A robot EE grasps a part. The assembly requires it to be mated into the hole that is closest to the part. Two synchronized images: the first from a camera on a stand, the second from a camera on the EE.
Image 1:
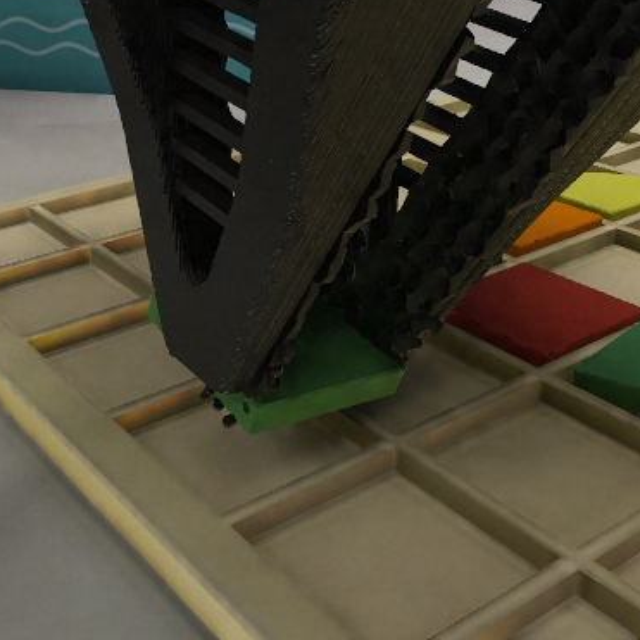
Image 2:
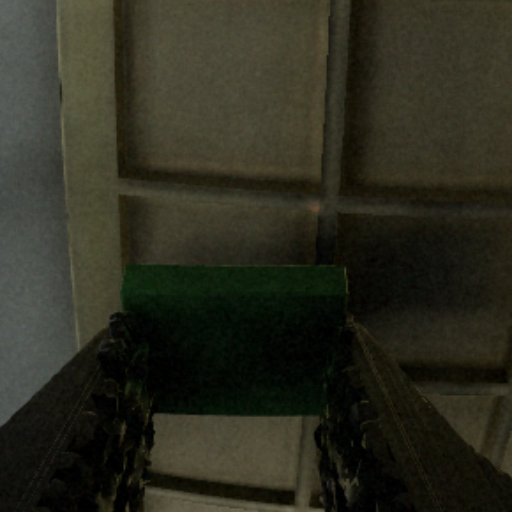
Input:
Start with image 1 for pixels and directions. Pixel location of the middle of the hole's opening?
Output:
(243, 429)

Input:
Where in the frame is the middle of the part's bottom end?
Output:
(269, 354)

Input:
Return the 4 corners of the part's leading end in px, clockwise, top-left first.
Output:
(144, 314), (286, 287), (396, 394), (248, 437)

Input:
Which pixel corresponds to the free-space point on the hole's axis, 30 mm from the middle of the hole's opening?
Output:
(237, 230)

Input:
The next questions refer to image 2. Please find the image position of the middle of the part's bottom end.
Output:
(237, 332)

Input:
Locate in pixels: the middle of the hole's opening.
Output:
(215, 289)

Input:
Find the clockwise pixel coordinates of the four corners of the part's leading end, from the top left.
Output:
(124, 261), (345, 262), (332, 388), (147, 386)

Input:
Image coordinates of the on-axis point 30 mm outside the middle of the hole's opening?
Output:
(159, 429)

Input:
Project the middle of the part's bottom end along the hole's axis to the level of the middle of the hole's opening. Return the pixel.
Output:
(250, 292)

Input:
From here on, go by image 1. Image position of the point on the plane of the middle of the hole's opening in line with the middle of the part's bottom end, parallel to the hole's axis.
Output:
(270, 416)

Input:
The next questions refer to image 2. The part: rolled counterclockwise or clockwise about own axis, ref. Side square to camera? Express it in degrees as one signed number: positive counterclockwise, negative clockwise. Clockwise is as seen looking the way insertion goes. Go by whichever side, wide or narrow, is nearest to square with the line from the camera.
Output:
3.0

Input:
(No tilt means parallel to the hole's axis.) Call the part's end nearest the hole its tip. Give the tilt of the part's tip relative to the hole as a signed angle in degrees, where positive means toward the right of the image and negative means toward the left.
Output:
-12.0°

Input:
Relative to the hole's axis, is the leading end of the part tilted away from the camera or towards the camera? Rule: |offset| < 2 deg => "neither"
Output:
towards

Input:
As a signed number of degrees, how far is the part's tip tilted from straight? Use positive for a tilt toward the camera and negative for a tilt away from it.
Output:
+13.2°

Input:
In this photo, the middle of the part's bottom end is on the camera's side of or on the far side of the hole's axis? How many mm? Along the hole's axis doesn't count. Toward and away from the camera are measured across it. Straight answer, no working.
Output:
1.5 mm to the camera's side

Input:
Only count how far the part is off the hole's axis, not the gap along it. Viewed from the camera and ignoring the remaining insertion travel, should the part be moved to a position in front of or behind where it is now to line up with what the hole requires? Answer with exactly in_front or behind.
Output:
behind

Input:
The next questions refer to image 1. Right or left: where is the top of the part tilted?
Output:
right

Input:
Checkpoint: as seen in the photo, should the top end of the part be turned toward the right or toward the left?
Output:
left

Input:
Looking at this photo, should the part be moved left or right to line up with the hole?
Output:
It should be moved left.

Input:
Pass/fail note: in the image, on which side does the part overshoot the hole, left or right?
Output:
Right
